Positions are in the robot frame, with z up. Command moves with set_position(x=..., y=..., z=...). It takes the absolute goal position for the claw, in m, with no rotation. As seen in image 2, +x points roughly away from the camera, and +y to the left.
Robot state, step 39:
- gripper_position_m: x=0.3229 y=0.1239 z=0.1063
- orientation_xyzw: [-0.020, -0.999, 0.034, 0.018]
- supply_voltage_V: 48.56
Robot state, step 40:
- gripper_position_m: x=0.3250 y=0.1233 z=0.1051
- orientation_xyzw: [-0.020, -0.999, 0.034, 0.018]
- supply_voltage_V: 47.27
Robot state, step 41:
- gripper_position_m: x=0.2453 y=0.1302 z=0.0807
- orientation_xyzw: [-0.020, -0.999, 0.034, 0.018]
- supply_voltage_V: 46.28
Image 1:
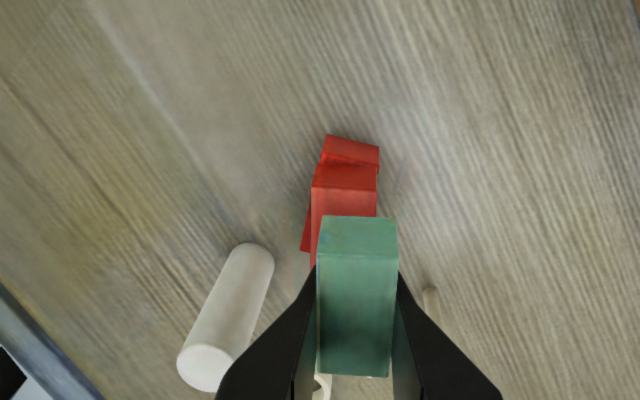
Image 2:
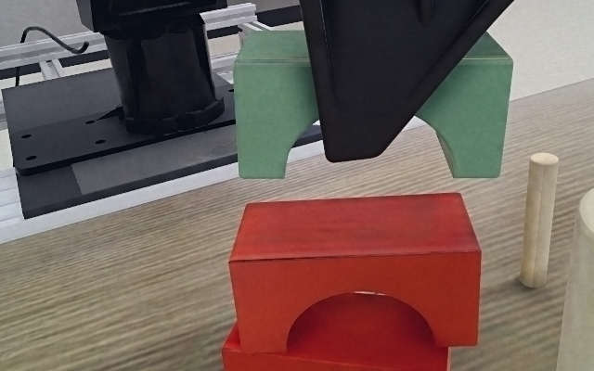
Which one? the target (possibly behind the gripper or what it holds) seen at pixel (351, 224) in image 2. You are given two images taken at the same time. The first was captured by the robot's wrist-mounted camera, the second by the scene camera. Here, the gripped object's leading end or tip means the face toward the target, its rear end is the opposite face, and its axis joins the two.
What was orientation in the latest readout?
[-0.020, -0.999, 0.034, 0.018]
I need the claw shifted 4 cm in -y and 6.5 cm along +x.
set_position(x=0.3103, y=0.0902, z=0.0807)
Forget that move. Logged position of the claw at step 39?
x=0.3229 y=0.1239 z=0.1063
